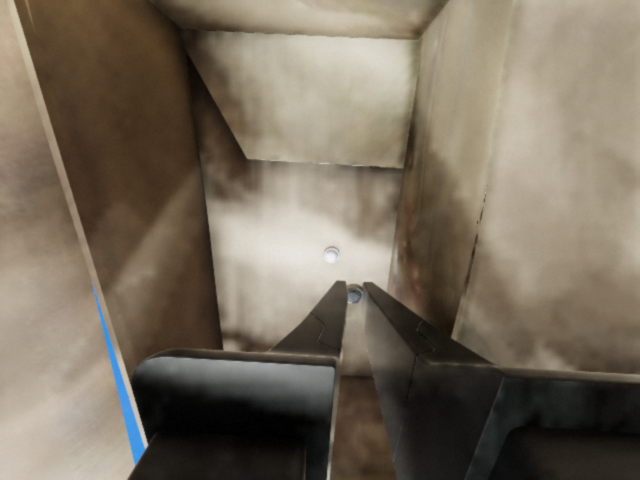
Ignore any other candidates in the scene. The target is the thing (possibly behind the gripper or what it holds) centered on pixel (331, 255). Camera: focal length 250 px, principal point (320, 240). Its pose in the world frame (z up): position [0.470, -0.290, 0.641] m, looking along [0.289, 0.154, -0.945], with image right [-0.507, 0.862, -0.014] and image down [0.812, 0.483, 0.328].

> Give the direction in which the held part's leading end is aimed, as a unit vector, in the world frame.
[-0.09, -0.03, -1.00]
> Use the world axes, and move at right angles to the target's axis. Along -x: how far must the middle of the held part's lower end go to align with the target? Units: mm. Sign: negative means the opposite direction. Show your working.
Move right ≈ -7.6 mm, along [-0.64, 0.77, 0.00]
Move farther from the camera ≈ -6.0 mm, along [0.77, 0.64, 0.00]
x: -7.6 × -0.64 + -6.0 × 0.77 = 0.2 mm
So: -0.2
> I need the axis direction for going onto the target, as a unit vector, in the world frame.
[0.00, 0.00, -1.00]
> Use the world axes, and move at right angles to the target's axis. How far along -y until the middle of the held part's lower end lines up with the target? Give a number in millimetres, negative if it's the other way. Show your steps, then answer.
Move right ≈ -7.6 mm, along [-0.64, 0.77, 0.00]
Move farther from the camera ≈ -6.0 mm, along [0.77, 0.64, 0.00]
y: -7.6 × 0.77 + -6.0 × 0.64 = -9.7 mm
So: +9.7
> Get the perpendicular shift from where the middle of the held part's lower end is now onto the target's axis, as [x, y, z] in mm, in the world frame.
[0.2, -9.7, 0.0]
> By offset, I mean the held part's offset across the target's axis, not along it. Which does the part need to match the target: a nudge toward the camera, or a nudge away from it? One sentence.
It needs a nudge toward the camera.
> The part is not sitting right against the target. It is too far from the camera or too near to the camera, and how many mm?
Too far from the camera, by 6.0 mm.
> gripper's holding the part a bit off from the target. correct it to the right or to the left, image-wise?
to the left
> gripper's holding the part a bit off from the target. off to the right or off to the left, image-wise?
to the right
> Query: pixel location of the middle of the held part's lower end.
(353, 291)
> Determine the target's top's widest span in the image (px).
16 px
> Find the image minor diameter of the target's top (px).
15 px
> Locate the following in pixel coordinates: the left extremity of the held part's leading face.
(342, 292)
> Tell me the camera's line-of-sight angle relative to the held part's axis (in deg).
36°
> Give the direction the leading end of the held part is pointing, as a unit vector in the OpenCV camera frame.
[0.04, -0.42, 0.91]
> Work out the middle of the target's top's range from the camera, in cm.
13.4 cm
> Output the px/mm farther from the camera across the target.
1.7
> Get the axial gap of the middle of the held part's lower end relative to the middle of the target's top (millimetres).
28.4 mm
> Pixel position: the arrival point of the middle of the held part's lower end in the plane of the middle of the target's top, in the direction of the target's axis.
(347, 264)
